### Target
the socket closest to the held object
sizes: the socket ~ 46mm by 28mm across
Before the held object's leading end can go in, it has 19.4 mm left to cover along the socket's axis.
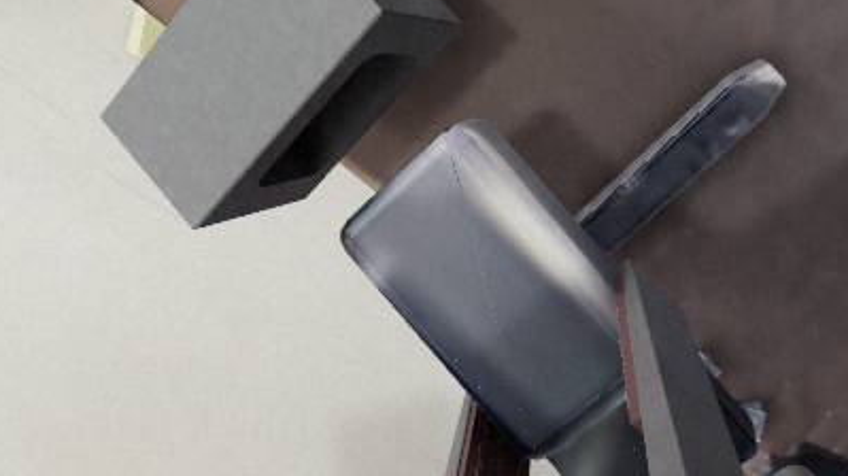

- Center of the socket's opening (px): (340, 120)
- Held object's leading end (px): (406, 170)
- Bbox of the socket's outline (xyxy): [250, 52, 424, 190]
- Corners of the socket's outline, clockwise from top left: (370, 52), (424, 55), (316, 175), (250, 190)
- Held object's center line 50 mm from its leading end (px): (537, 321)
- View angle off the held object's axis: 83 degrees
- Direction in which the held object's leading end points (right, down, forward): [-0.65, -0.76, 0.00]
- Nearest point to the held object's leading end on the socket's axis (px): (391, 178)
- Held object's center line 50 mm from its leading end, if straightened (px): (540, 322)
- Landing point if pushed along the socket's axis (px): (357, 113)
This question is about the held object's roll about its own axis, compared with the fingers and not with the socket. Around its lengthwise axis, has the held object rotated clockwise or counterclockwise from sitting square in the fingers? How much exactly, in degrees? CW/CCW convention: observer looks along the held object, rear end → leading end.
Clockwise, 1 degree
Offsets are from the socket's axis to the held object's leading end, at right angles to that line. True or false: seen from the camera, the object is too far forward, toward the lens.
False
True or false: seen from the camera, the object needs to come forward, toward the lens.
True
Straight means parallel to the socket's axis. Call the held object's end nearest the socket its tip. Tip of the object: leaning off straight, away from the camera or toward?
Toward
